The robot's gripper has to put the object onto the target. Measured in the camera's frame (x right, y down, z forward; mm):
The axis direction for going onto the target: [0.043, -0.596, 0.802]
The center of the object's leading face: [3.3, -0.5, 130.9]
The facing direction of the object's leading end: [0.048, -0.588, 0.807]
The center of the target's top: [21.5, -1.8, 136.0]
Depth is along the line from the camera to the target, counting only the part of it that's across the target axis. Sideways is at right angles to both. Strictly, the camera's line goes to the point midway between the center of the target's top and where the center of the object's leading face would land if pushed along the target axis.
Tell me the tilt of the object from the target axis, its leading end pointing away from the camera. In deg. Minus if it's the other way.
1

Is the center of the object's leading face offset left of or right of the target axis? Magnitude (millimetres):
17.6 mm left

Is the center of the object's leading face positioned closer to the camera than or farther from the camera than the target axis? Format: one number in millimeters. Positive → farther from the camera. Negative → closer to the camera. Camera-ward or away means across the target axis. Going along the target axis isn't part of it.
-3.8
